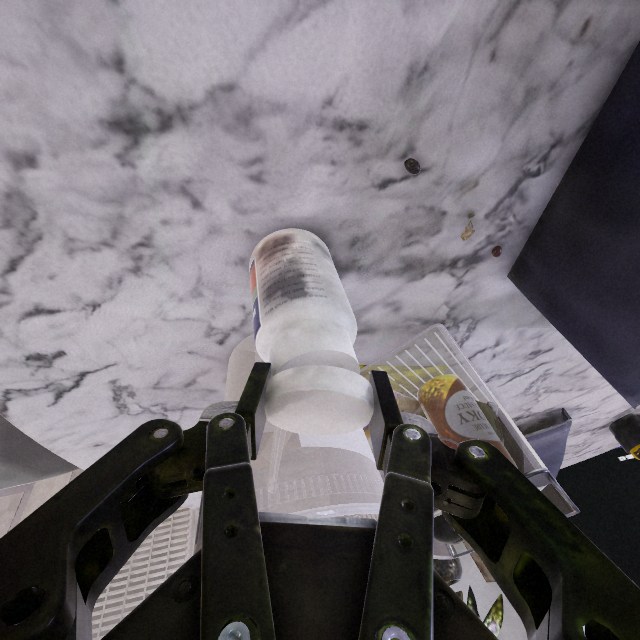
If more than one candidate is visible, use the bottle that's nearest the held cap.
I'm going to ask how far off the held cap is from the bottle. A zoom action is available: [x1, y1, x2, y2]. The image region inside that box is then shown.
[240, 310, 400, 470]
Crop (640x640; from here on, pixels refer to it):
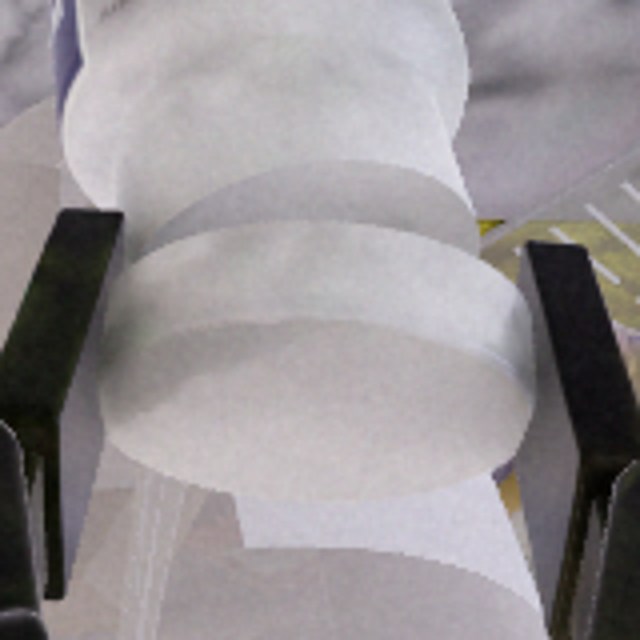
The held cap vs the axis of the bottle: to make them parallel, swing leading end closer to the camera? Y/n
No
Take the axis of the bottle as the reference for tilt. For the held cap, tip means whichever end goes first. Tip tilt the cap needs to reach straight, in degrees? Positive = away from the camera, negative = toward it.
+5°
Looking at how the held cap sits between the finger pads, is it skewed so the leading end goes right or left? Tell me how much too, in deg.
Left, 1°
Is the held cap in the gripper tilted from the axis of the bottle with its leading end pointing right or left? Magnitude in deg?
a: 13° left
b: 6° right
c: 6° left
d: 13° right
d
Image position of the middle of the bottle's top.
x=305, y=280
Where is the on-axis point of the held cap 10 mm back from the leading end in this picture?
x=313, y=418
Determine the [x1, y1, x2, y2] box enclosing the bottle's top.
[122, 160, 478, 381]
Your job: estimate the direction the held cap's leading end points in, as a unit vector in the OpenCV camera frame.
[0.03, -0.77, 0.63]
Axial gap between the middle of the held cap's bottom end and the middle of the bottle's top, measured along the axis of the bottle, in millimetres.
7.2 mm
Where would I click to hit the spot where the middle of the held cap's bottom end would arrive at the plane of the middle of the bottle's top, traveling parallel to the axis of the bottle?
x=304, y=277
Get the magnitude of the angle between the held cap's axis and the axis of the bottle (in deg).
14°
